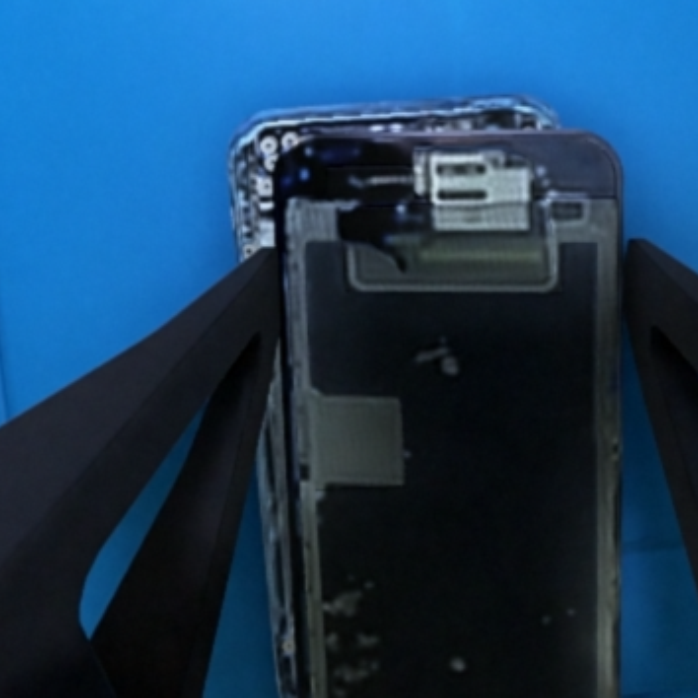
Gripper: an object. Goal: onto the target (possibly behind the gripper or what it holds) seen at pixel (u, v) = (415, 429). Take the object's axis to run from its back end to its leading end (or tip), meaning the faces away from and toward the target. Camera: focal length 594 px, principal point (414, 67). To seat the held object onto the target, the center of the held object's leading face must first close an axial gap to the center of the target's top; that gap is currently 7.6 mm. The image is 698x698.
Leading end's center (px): (450, 471)
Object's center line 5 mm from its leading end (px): (450, 492)
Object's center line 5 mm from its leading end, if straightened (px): (453, 492)
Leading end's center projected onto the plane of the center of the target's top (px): (445, 442)

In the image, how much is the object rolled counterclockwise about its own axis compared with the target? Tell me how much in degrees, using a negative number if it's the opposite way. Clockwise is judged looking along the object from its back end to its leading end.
-1.2

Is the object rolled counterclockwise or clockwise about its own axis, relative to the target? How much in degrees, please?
1.2° clockwise

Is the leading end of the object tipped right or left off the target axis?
Right

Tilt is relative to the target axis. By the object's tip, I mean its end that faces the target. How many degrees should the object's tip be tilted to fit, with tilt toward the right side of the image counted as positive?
-7.9°

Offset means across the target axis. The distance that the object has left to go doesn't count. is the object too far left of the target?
no

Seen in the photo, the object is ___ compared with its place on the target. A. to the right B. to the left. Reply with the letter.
A

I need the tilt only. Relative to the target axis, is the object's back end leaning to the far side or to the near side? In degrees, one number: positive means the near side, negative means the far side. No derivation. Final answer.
2.3

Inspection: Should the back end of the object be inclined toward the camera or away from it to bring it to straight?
The back end should be inclined 2.3° away from the camera.

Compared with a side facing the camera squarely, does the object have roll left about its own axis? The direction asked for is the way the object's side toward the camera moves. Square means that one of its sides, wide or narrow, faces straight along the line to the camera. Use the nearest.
Yes

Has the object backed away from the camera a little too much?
Yes
